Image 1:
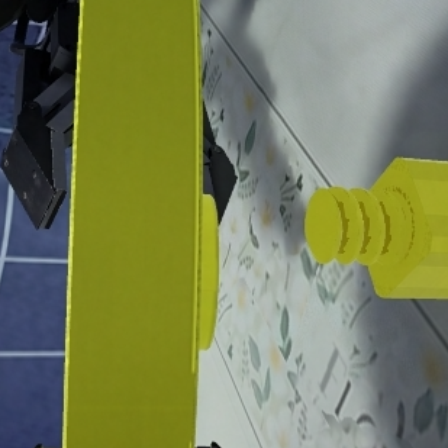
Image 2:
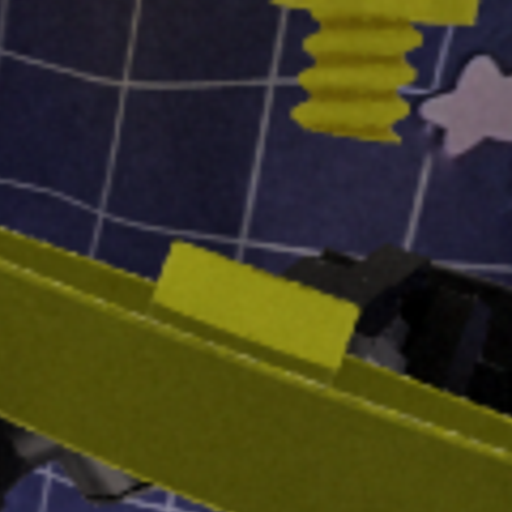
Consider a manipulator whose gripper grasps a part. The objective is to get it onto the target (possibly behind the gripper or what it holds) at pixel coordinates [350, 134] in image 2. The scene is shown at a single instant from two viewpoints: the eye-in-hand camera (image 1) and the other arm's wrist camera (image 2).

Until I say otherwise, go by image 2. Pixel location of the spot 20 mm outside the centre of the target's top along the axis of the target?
[332, 231]

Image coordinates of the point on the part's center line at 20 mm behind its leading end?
[232, 360]

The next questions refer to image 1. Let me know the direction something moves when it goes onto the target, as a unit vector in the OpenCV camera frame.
[0.93, 0.06, 0.37]

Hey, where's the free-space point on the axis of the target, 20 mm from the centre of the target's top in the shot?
[255, 222]

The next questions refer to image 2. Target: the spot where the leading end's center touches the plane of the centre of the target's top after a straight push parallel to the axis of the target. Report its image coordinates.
[291, 123]

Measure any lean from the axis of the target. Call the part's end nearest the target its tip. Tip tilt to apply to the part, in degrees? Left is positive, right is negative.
+10°

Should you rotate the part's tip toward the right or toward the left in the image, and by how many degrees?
Toward the left, 10°

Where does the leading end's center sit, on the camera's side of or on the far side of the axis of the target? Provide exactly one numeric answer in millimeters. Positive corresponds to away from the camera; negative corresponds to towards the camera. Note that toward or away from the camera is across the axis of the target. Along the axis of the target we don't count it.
7

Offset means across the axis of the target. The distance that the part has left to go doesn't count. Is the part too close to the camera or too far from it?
Too far

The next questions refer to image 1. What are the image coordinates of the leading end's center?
[209, 271]

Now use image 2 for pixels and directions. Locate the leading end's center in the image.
[265, 272]

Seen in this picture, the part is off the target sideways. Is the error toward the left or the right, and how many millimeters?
Toward the left, 12 mm

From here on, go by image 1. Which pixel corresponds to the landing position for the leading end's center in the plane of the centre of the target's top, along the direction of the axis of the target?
[316, 274]

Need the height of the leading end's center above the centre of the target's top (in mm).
32

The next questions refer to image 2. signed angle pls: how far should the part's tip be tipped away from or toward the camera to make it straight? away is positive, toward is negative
-11°

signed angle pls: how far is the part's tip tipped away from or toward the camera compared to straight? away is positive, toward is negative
+11°

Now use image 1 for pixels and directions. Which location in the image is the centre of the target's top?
[321, 225]

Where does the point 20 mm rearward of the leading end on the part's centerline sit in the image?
[134, 270]

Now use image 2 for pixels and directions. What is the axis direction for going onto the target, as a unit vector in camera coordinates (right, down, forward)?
[0.12, -0.98, -0.18]
